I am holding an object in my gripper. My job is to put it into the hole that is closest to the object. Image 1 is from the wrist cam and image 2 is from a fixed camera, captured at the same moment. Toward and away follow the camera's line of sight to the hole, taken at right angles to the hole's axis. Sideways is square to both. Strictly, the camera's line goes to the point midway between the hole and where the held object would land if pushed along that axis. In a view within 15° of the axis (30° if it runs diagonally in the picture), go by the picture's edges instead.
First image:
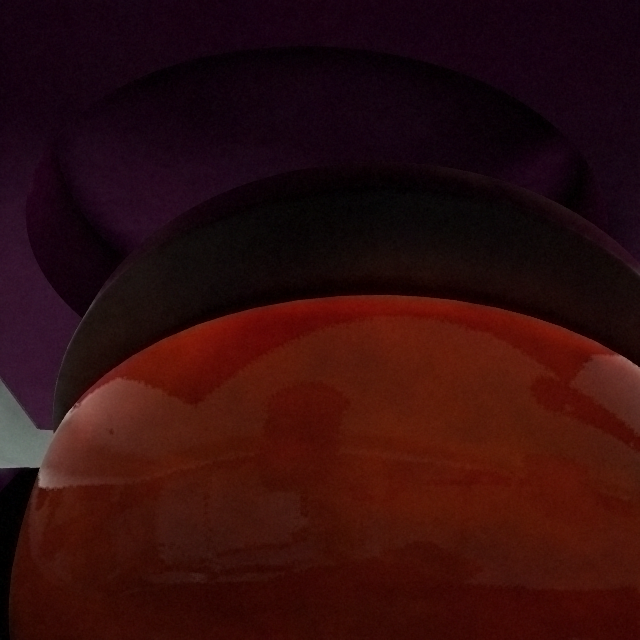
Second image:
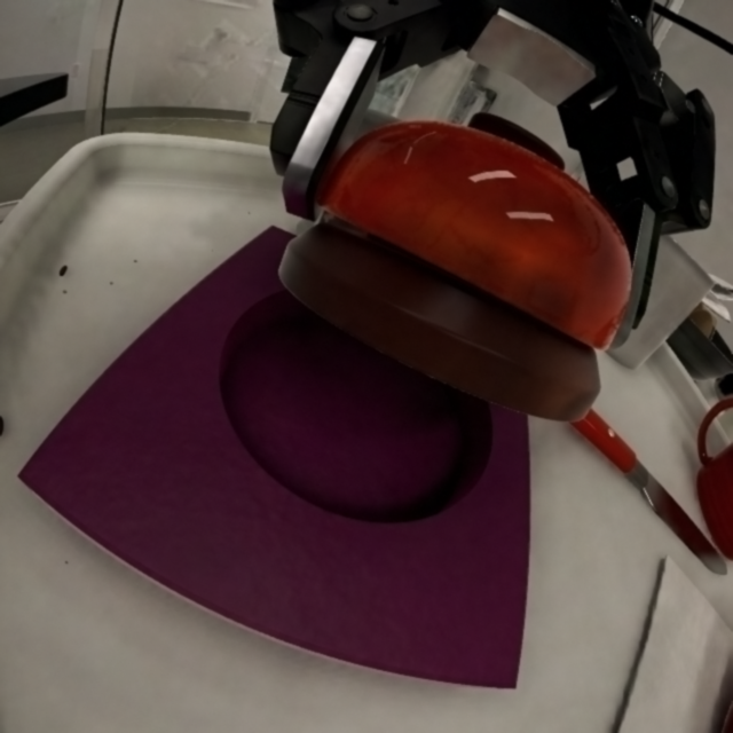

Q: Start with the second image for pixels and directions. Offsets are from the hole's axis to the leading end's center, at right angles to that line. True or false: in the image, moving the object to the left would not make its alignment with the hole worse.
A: True
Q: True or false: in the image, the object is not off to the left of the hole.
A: True
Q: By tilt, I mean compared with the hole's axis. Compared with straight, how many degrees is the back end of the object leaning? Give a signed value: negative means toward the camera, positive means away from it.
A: +23°
